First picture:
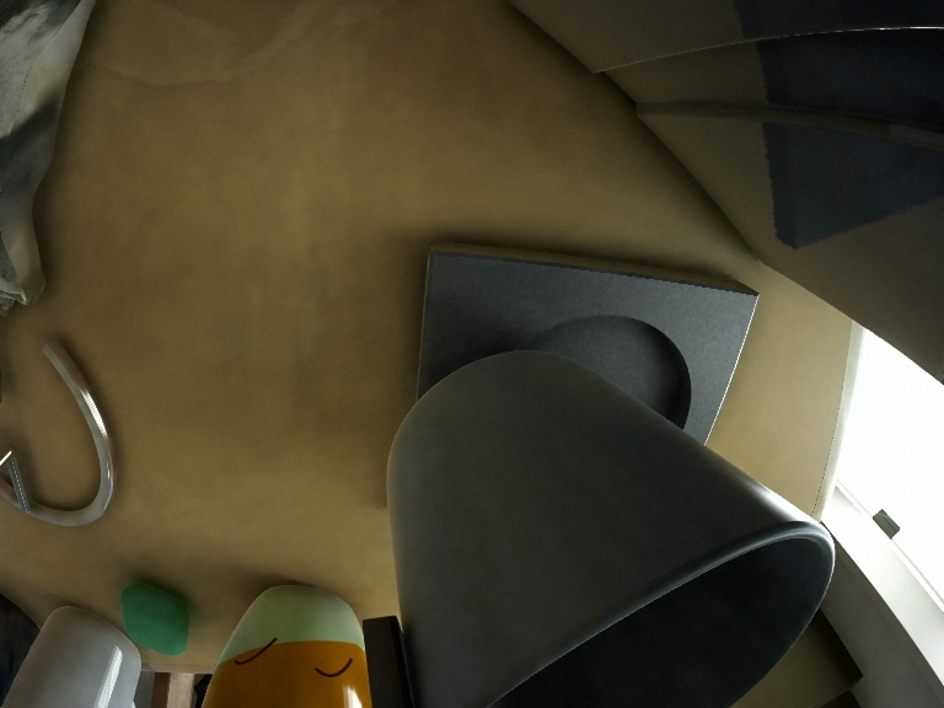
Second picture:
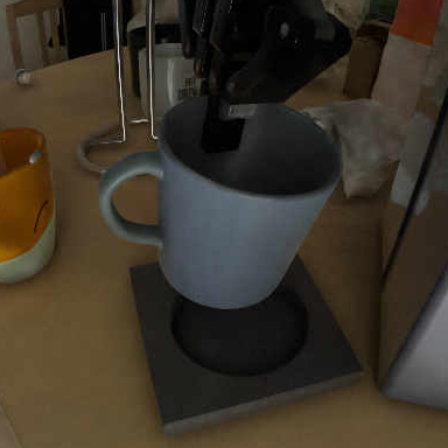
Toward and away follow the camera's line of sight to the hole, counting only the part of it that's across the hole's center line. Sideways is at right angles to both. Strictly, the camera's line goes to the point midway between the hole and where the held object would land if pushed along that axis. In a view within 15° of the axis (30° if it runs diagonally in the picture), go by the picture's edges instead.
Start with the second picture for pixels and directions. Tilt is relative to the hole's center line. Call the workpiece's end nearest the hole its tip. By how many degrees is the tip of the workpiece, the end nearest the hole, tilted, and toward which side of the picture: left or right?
8° to the left

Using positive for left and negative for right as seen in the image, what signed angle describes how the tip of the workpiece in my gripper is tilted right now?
8°

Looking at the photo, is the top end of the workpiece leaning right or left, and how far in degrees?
Right, 8°

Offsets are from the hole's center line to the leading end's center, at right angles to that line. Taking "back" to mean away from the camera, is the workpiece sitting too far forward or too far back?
too far back

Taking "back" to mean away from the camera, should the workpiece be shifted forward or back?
forward

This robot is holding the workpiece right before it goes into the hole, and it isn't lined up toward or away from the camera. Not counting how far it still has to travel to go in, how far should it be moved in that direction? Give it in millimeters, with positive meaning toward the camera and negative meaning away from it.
+30 mm

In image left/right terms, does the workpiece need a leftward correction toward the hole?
No

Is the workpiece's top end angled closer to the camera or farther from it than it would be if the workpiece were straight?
It's angled closer to the camera.

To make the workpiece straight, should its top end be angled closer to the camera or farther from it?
It should be angled farther from the camera.
